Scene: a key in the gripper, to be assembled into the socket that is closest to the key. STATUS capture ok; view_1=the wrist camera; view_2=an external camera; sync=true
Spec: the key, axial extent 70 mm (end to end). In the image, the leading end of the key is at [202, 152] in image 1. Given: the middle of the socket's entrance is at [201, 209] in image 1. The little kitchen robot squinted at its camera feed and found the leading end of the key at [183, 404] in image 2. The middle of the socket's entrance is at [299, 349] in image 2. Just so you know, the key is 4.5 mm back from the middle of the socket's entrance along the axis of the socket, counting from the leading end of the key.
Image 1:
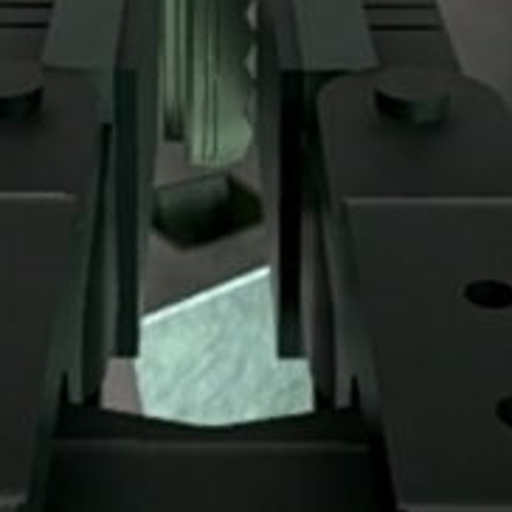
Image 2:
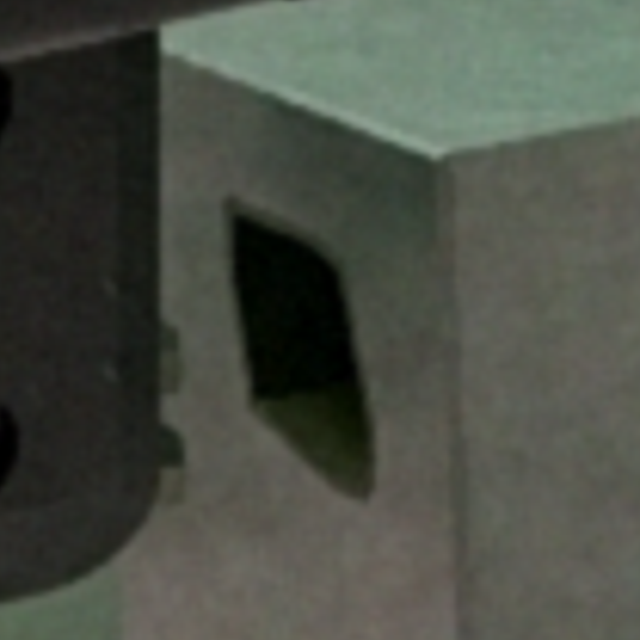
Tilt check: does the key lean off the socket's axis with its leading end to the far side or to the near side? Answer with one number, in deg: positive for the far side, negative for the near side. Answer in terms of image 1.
1
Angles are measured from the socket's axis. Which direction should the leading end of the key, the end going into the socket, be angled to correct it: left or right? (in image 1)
right
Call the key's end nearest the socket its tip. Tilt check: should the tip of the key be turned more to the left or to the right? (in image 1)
right
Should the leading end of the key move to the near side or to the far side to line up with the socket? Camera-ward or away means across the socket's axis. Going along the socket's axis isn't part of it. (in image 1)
Near side
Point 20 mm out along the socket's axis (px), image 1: [169, 25]
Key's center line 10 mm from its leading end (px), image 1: [203, 61]
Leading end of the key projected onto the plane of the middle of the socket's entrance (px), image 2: [281, 384]
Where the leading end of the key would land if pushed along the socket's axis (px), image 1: [208, 192]
